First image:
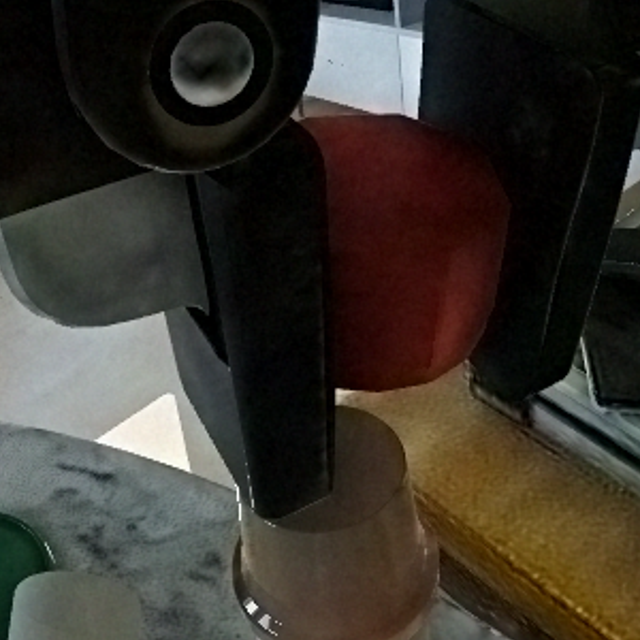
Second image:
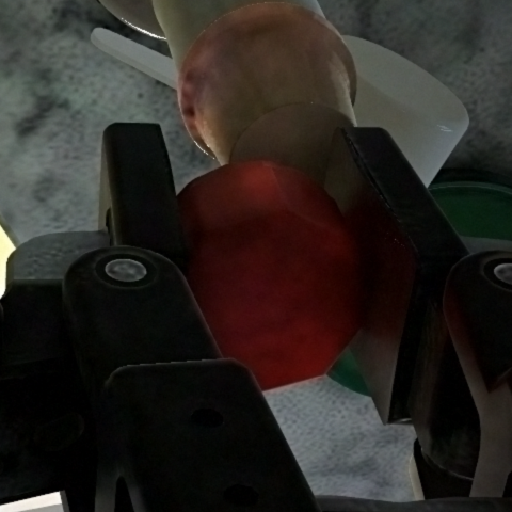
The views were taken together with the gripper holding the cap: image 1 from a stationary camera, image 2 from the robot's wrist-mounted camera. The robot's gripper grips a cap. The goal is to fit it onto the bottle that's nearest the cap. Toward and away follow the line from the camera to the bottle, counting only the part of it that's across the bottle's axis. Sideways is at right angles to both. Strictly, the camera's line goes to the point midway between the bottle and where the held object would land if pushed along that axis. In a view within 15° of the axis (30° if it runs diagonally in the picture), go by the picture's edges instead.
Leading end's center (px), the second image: x=246, y=248
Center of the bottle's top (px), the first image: x=319, y=463
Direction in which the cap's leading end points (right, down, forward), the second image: [-0.01, -0.46, 0.89]
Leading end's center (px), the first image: x=364, y=299
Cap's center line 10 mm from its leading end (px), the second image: x=259, y=288
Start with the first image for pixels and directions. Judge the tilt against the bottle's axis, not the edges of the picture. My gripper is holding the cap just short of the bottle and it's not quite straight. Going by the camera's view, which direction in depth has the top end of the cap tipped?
Toward the camera
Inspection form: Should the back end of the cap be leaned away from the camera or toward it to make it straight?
The back end should be leaned 5° away from the camera.
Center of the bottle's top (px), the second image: x=295, y=160
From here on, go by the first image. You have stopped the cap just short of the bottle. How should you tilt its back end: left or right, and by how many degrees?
Left, 5°
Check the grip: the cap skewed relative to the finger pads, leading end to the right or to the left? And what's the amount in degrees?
0°
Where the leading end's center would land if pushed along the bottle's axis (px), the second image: x=227, y=184
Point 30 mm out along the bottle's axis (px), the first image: x=281, y=209
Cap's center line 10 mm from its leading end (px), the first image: x=366, y=215
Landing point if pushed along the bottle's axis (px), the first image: x=372, y=408
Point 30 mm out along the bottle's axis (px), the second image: x=349, y=296
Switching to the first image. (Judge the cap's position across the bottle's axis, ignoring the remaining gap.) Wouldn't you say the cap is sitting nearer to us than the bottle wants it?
No
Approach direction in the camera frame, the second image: [-0.04, -0.56, 0.83]
